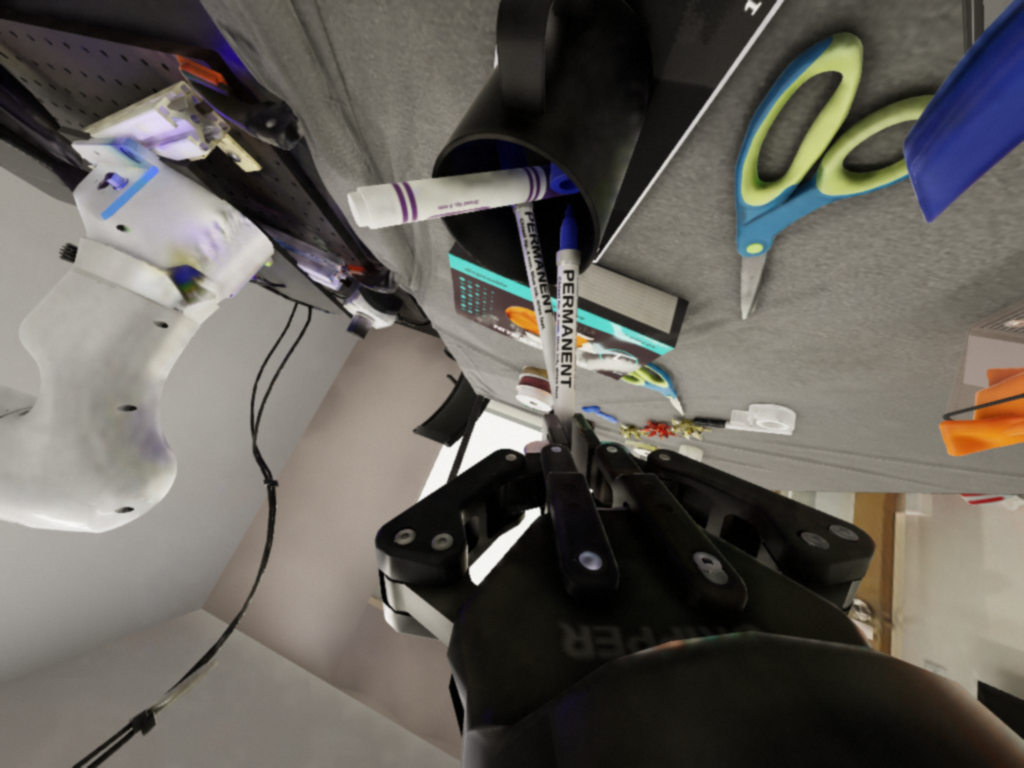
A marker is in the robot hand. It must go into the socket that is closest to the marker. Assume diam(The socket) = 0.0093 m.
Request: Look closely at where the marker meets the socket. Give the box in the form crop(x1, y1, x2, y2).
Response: crop(500, 150, 620, 270)
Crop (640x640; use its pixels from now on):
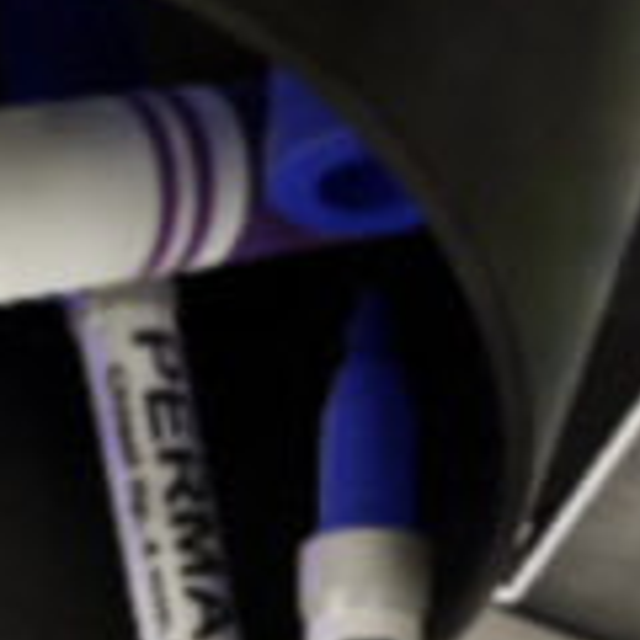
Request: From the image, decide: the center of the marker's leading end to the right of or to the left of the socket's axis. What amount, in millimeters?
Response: 0 mm
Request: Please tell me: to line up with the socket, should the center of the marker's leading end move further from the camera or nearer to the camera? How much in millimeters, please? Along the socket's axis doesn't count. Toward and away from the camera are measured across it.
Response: Nearer, 3 mm
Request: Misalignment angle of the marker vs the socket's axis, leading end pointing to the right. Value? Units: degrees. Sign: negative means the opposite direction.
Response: 0
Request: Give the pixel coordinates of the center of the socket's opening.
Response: [371, 186]
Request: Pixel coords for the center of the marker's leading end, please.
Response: [371, 292]
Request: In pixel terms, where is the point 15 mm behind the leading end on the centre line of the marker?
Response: [366, 461]
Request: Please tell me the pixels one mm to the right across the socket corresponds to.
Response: 11.3
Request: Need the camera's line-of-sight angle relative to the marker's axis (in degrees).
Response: 66 degrees
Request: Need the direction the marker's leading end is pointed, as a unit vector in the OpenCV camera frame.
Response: [0.01, -1.00, -0.10]
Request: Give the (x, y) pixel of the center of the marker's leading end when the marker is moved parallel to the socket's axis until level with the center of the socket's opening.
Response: [374, 203]
